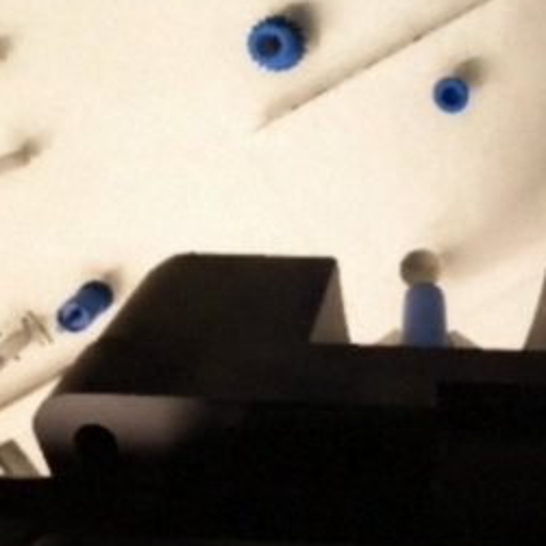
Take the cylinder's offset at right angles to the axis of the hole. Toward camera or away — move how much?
4.9 mm toward the camera.
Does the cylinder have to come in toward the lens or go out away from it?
in
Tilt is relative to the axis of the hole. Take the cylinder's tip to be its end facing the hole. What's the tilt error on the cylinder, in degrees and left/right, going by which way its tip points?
4° right
